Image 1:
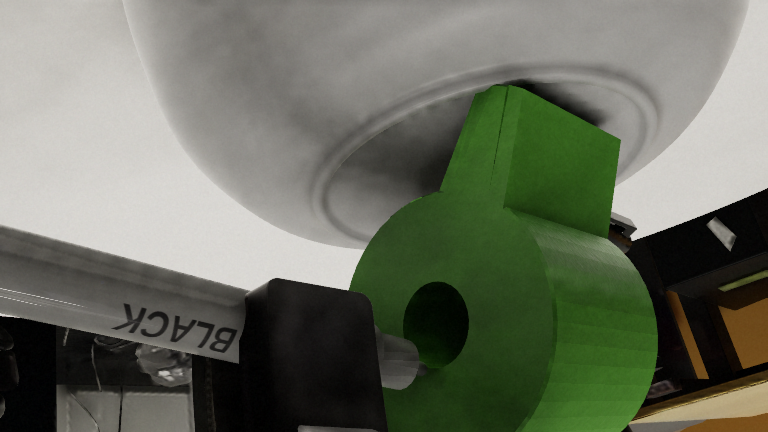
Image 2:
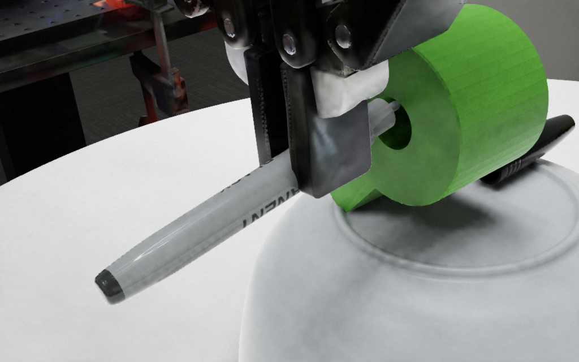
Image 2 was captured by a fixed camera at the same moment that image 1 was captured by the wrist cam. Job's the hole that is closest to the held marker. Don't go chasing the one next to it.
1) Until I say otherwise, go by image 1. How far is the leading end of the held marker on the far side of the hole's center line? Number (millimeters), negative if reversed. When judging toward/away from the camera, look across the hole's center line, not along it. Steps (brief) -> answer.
Image 1: leading end at (425, 370), hole at (434, 324)
Image 2: leading end at (398, 103), hole at (391, 123)
Let g be the gap along the axis, d the offset away from image 1's camera, and s the offset downward in image 1
s ≈ 9.0 mm
In image 1 it looks 0.9 mm out along the axis: 0.65 g + 0.76 d - 0.04 s = 0.9
In image 2 it looks -4.4 mm out along the axis: 0.77 g - 0.38 d - 0.52 s = -4.4
Solving: g = 0.8 mm, d = 0.9 mm
Answer: 0.9

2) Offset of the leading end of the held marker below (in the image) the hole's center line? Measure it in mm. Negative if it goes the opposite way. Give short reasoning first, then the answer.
Leading end at (425, 370), hole at (434, 324)
Gap along the axis ≈ 0.8 mm
Pushed straight in, it lands at (428, 370)
Its miss has a component of 46.1 px down in the image
Scale that way ≈ 5.11 px/mm
Offset = 46.1 / 5.11 = 9.0 mm
Answer: 9.0

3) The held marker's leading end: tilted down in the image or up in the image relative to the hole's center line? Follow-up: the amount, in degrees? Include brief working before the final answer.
Leading end at (425, 370)
50 mm back along its center line: (200, 316)
If it were straight, that would be at (205, 360)
The difference has a component of 43.6 px up in the image
At about 6.68 px/mm, that's 43.6 / 6.68 = 6.5 mm
Its back end leans asin(6.5 / 50) = 7° that way, so its leading end points down in the image
Answer: 7° down

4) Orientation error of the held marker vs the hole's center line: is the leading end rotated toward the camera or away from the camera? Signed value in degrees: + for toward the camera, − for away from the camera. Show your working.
If it were straight, the held marker would be seen about 41° from end-on
It's seen about 46° from end-on
Its back end leans 46 - 41 = 5° away from the camera, so its leading end points toward the camera
Answer: 5
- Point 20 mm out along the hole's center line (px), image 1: (362, 316)
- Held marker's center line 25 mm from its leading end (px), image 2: (338, 141)
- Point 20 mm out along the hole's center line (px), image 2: (342, 144)
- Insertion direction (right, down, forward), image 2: [0.78, -0.35, 0.52]
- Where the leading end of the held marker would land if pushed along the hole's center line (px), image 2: (400, 102)
